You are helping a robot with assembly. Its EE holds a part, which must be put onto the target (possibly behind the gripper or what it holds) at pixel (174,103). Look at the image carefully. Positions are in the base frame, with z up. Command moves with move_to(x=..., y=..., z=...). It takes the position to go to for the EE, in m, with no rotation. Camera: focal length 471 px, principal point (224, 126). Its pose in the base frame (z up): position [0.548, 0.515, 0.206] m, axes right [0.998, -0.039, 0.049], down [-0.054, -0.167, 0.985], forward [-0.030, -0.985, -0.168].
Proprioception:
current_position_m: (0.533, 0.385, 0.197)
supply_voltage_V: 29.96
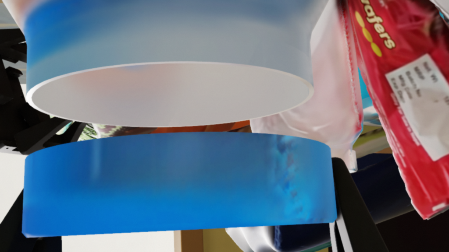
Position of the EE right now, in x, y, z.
(0.533, 0.385, 0.197)
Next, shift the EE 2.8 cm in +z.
move_to(x=0.533, y=0.385, z=0.225)
